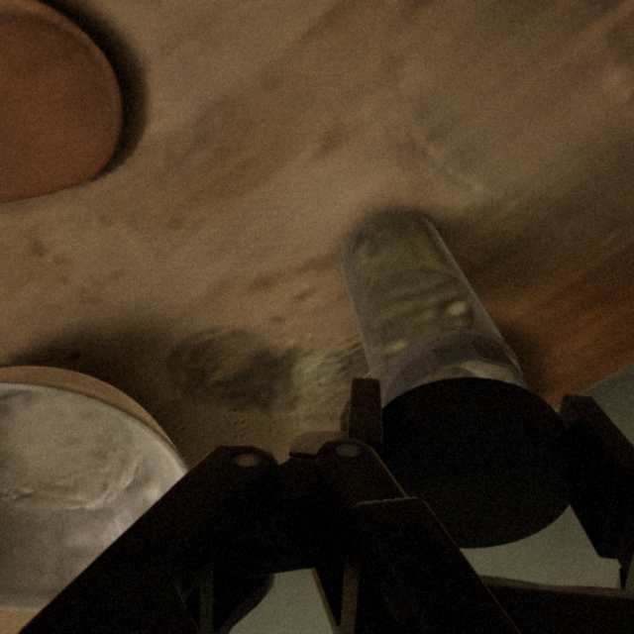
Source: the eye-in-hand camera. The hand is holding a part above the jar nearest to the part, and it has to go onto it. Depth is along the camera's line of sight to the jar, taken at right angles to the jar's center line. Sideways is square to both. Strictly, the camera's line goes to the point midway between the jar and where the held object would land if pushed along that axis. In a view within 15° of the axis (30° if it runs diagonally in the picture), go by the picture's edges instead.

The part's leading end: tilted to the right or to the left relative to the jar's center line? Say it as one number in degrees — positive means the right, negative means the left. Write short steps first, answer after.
Leading end at (463, 449)
10 mm back along its center line: (467, 480)
If it were straight, that would be at (476, 478)
The difference has a component of 9.2 px to the left
At about 4.13 px/mm, that's 9.2 / 4.13 = 2.2 mm
Its tail end leans asin(2.2 / 10) = 13° that way, so its leading end points to the right
Final answer: 13
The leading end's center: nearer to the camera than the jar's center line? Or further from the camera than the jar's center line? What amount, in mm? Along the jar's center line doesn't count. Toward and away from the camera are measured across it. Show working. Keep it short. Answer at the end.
Leading end at (463, 449), jar at (460, 414)
Gap along the axis ≈ 27.8 mm
Pushed straight on, it lands at (433, 380)
Its miss has a component of 41.9 px nearer to the camera
Scale that way ≈ 2.4 px/mm
Offset = 41.9 / 2.4 = 17.5 mm
Final answer: Nearer, 17.5 mm
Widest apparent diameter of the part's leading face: 201 px
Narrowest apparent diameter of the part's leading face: 133 px
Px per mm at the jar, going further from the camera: 2.3
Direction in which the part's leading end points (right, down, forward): [0.09, -0.60, 0.79]
